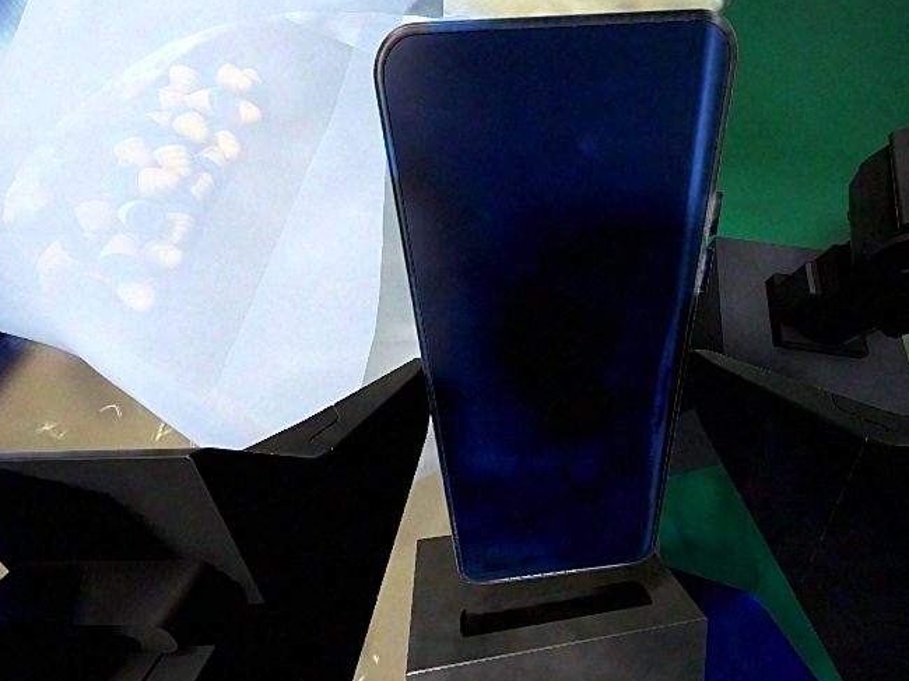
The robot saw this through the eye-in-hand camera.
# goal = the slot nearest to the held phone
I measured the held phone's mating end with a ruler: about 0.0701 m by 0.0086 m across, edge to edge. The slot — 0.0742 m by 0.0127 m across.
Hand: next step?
Swing the held phone's back end 16° away from the camera, pivoting on its leading end. Turn it 5° counterclockwise, as seen from its back end. Shift the held phone 4.2 mm away from the camera. Then slide it straight in.
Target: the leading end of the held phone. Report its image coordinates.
[556, 566]
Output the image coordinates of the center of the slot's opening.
[556, 606]
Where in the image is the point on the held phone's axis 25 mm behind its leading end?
[556, 518]
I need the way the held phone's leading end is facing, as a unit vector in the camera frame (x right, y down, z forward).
[0.06, 0.89, 0.45]
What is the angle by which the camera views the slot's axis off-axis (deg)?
47°
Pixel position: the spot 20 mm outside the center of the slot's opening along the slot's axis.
[555, 560]
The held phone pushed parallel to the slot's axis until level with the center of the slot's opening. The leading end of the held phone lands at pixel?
[557, 615]
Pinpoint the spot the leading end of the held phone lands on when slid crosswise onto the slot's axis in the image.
[555, 558]
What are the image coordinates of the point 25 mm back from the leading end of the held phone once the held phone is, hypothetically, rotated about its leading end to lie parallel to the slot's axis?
[555, 504]
